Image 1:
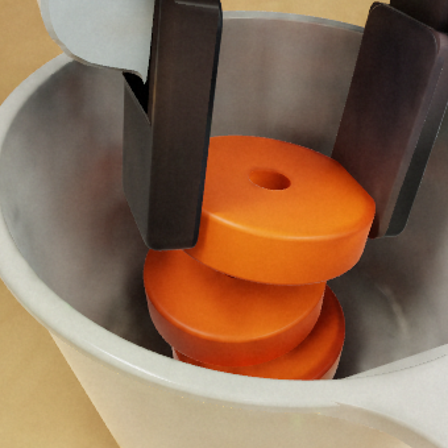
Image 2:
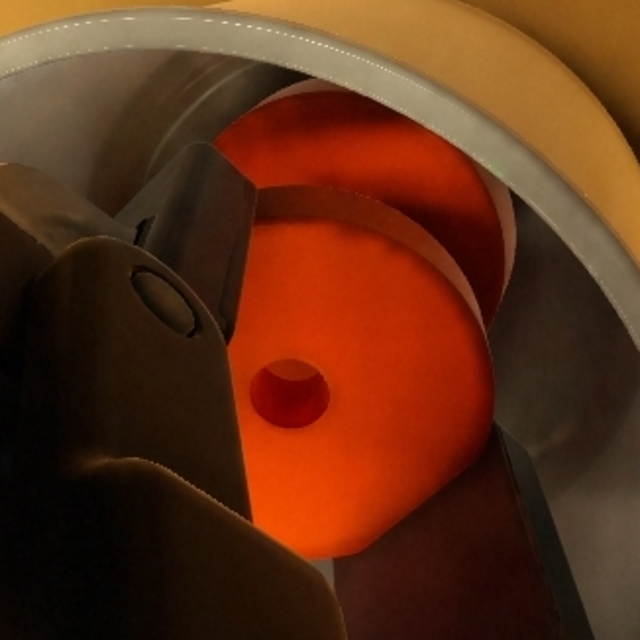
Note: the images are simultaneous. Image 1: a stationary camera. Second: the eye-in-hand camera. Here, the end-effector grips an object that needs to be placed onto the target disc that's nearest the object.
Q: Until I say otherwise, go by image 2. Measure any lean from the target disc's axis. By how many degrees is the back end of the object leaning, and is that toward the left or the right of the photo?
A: 16°, toward the right.
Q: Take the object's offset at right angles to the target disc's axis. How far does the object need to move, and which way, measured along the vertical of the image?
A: 6 mm toward the top
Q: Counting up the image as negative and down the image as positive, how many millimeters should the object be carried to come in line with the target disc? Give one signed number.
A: -6 mm
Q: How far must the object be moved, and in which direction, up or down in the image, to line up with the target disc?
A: 6 mm up
